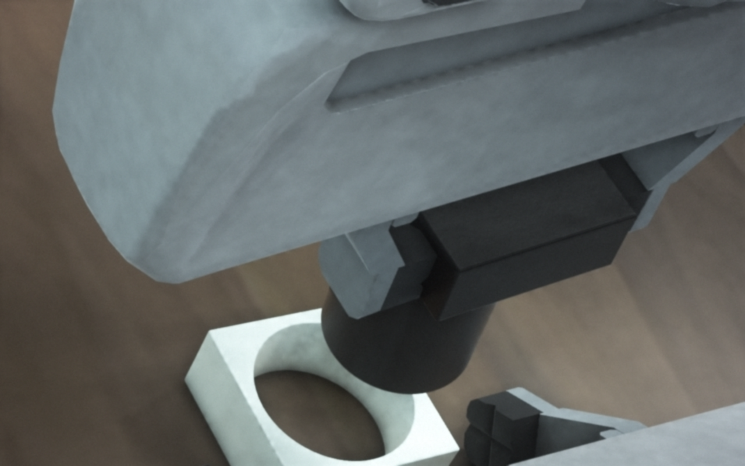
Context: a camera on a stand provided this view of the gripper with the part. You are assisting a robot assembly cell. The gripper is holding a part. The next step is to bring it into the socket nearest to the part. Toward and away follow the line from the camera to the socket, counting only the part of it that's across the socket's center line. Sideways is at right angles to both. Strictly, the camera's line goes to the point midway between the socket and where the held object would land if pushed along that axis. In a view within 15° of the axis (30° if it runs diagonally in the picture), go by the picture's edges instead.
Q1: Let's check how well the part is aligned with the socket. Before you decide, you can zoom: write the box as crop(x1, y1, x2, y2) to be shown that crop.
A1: crop(200, 16, 650, 466)
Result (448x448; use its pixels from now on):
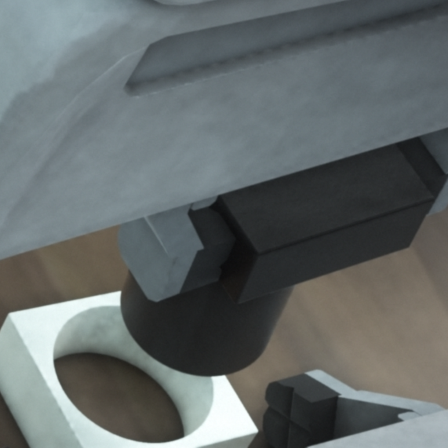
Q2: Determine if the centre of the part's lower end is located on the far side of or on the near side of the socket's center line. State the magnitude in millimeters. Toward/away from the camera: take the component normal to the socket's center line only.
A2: near side, 2.9 mm
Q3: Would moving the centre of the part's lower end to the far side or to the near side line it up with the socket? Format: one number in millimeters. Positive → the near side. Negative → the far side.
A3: -2.9
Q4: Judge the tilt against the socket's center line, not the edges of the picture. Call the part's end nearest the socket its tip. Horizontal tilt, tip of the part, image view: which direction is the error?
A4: Right
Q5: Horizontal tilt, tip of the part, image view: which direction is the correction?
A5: Left
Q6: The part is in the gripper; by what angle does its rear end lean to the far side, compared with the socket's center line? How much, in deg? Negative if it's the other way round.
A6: -7
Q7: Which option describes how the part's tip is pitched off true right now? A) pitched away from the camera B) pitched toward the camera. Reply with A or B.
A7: A
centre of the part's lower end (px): [195, 313]
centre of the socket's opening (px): [134, 372]
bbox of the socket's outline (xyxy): [53, 305, 213, 443]
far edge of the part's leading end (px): [225, 261]
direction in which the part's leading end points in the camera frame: [-0.24, 0.62, 0.75]
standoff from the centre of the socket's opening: 30.5 mm
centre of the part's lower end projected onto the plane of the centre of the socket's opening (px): [148, 391]
